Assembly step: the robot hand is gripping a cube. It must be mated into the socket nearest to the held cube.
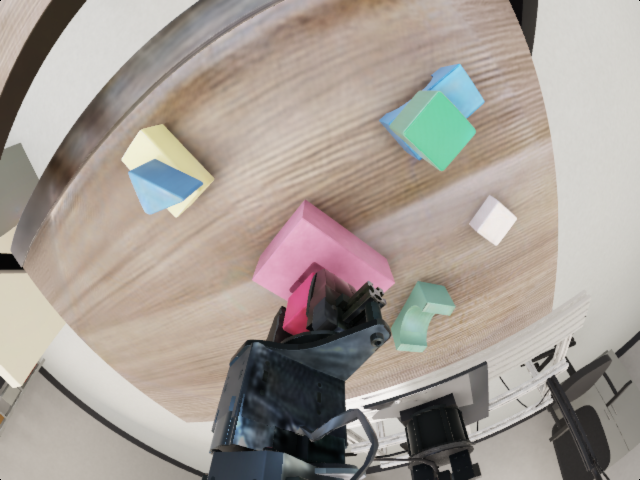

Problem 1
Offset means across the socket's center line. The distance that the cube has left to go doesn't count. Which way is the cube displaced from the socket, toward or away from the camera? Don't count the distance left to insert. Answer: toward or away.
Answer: toward
